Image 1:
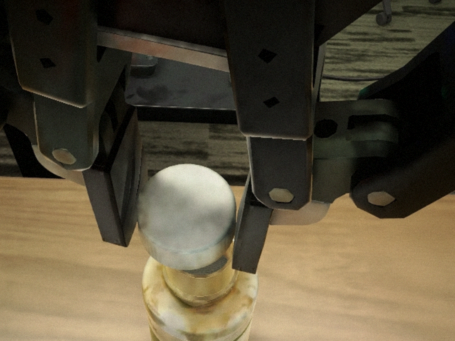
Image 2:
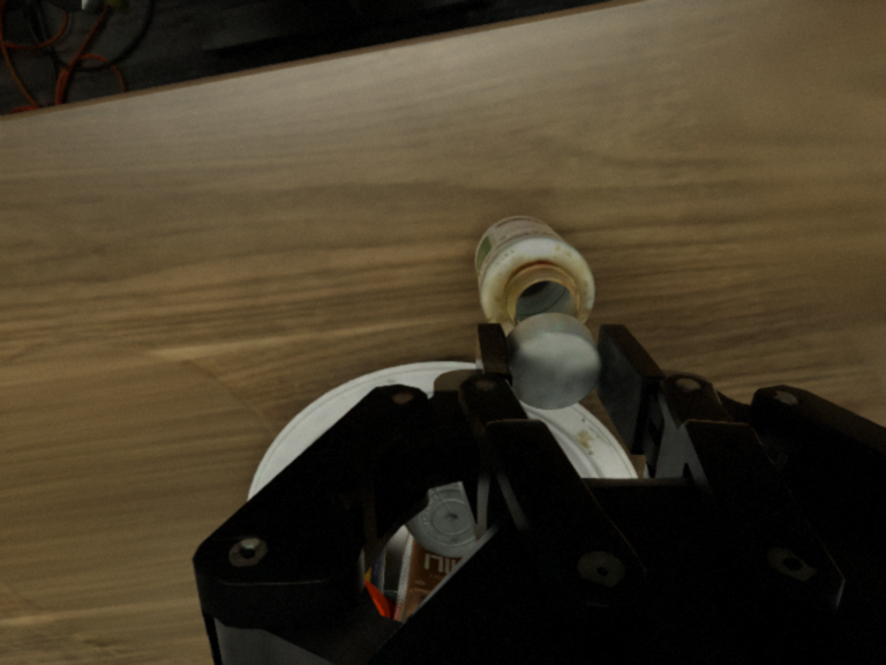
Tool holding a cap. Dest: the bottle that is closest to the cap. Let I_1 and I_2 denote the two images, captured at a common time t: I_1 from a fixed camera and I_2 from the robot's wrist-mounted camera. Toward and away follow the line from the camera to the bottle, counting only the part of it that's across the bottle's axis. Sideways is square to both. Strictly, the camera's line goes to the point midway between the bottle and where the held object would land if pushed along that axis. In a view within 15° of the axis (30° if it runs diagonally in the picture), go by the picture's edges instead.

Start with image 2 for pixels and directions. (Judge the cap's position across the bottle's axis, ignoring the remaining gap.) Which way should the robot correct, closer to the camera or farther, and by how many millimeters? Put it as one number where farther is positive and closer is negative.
-5.0 mm
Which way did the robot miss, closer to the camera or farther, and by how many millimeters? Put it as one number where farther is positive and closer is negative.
+5.0 mm
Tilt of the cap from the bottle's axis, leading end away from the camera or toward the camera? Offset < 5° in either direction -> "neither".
Toward
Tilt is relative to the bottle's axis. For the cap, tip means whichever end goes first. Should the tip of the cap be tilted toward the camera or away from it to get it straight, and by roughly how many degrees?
Away from the camera, 11°
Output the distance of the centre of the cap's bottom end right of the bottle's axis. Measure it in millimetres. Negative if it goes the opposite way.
-5.4
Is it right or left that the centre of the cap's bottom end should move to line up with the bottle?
Right
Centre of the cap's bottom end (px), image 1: [187, 223]
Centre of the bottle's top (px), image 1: [200, 247]
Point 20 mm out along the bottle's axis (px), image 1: [200, 211]
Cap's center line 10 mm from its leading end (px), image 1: [186, 209]
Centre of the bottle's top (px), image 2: [545, 310]
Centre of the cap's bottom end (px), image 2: [547, 352]
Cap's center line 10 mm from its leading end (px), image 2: [553, 370]
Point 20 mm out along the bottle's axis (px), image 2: [555, 328]
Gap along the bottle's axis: 22.3 mm
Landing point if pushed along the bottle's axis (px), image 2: [537, 330]
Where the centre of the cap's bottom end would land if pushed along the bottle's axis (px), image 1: [188, 264]
